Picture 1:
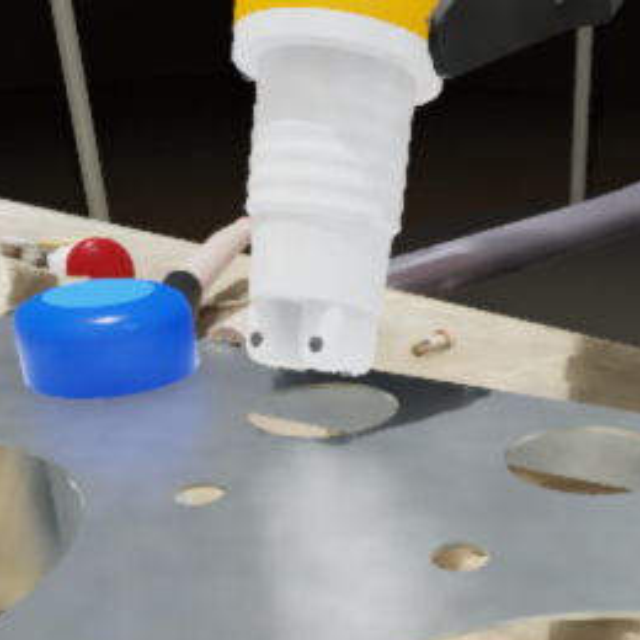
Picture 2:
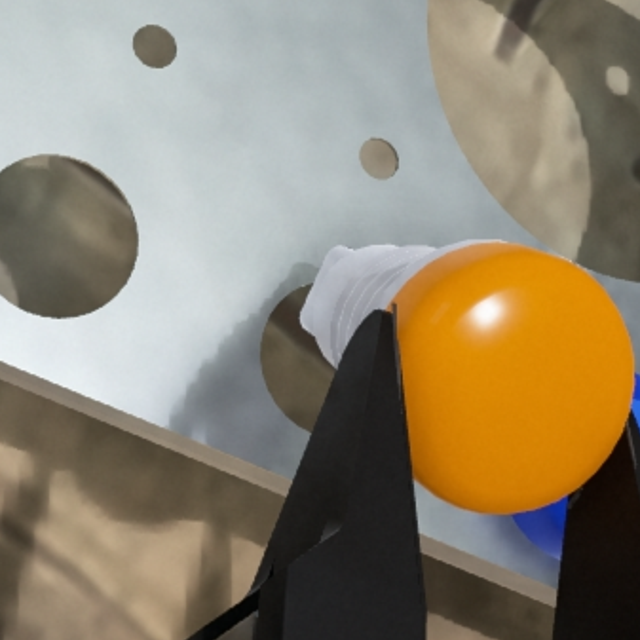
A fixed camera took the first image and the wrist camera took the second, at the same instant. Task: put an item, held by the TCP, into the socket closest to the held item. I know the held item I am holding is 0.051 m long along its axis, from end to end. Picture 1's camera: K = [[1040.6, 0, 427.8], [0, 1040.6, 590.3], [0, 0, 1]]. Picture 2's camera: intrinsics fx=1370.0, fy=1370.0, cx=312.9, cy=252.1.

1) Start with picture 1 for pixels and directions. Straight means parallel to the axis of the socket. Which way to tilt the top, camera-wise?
Toward the camera.
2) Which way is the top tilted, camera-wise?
Away from the camera.
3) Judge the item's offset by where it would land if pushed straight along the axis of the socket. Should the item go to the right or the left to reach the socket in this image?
The right
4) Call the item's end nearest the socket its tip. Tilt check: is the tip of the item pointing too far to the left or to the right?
left
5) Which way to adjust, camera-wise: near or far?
Far.
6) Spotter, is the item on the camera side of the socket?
Yes
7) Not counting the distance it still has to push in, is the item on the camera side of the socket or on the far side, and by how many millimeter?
On the camera side, 6.2 mm.
